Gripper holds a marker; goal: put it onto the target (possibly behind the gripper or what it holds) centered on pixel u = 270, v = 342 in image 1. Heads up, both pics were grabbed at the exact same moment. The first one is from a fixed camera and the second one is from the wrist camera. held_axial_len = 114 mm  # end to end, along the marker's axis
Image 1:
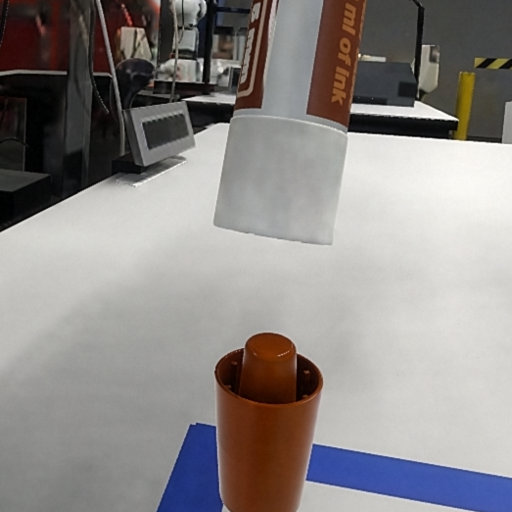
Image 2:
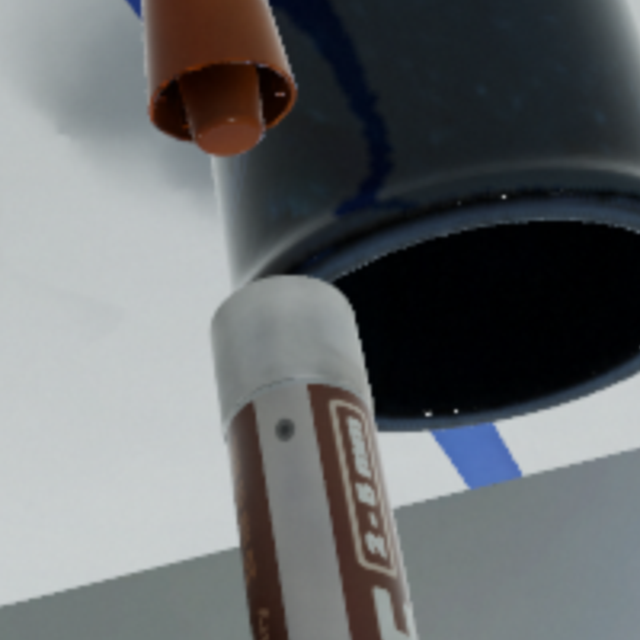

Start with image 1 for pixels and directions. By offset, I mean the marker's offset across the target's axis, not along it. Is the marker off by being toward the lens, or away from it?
Toward the lens, 9 mm.
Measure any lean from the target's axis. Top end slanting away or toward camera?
away
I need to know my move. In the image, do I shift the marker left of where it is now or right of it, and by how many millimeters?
Right of it, 1 mm
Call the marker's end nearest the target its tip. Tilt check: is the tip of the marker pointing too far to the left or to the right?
left
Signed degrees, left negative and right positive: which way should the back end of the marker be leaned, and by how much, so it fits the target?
-5°
